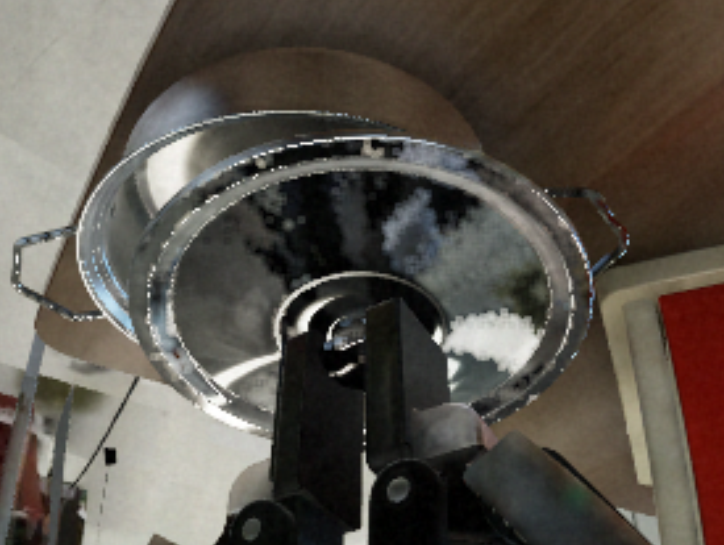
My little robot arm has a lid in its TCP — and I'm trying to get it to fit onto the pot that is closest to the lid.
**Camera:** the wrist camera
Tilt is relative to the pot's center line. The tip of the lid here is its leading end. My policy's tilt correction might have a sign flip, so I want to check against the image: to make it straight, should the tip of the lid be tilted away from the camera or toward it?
The tip should be tilted toward the camera.
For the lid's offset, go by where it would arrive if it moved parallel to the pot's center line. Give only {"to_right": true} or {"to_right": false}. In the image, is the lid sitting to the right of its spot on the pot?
{"to_right": true}
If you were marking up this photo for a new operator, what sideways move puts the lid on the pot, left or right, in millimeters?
Left, 13.5 mm
